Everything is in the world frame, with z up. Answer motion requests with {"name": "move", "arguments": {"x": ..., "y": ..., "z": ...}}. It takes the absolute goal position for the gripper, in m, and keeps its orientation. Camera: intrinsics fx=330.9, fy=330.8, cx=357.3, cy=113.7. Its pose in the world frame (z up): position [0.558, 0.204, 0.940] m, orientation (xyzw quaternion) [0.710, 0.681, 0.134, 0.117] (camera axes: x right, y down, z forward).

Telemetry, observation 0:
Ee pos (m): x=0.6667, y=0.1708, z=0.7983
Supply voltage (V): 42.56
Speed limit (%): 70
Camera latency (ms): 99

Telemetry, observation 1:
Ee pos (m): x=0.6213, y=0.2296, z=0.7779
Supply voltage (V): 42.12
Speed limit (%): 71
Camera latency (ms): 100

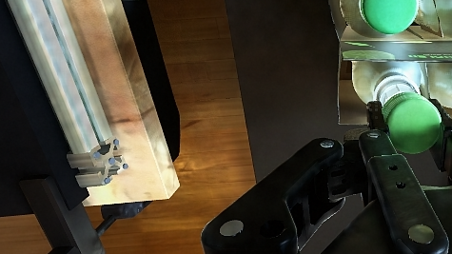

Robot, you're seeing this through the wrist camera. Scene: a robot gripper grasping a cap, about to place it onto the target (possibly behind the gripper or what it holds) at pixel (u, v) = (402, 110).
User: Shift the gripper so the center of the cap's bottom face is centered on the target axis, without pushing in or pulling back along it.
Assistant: {"name": "move", "arguments": {"x": 0.6200, "y": 0.2288, "z": 0.7779}}
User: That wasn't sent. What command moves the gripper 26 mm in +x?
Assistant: {"name": "move", "arguments": {"x": 0.6473, "y": 0.2296, "z": 0.7779}}
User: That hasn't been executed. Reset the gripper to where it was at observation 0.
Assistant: {"name": "move", "arguments": {"x": 0.6667, "y": 0.1708, "z": 0.7983}}
